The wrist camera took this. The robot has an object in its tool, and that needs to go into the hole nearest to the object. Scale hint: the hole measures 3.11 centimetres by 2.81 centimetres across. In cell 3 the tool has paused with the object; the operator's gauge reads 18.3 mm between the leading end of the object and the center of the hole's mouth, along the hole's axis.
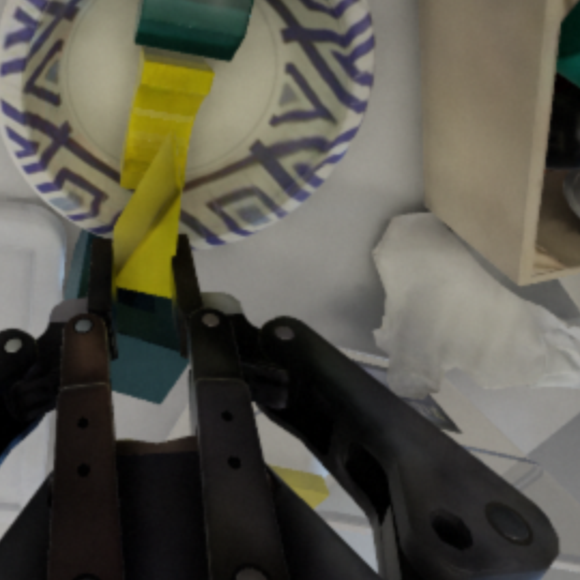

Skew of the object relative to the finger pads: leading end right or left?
Left

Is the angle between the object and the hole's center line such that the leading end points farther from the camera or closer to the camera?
Farther

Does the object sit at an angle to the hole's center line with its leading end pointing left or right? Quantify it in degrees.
Left, 5°

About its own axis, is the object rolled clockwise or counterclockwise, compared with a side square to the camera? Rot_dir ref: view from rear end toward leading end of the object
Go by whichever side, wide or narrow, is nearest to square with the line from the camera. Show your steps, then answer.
Across its leading end, its midline runs from [111, 254] to [168, 267]
Square to the camera, that would run from [116, 242] to [165, 280]
So it's rolled about 31° counterclockwise
Final answer: Counterclockwise

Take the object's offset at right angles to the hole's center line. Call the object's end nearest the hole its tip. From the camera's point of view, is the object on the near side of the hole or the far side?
The near side.

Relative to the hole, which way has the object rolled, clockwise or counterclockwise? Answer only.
Counterclockwise

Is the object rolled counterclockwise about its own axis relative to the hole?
Yes

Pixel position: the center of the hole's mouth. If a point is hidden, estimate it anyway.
[125, 278]

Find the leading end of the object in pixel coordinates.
[140, 261]

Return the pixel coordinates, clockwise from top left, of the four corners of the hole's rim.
[98, 247], [152, 265], [155, 314], [92, 294]

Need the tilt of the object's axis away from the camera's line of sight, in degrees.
40°

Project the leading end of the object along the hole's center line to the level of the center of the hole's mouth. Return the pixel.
[124, 292]
